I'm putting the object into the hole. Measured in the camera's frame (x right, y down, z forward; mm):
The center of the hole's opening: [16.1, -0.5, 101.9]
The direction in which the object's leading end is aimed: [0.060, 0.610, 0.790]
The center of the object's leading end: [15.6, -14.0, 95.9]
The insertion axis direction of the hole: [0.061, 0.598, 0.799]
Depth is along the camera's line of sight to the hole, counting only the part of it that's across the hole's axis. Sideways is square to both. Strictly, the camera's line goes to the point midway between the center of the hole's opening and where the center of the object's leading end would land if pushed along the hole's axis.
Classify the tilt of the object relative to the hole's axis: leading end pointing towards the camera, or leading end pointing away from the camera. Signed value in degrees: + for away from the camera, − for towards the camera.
-1

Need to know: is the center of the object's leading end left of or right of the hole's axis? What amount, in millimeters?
1.0 mm left

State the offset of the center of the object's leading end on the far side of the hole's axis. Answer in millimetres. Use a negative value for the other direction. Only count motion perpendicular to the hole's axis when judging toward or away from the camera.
7.2
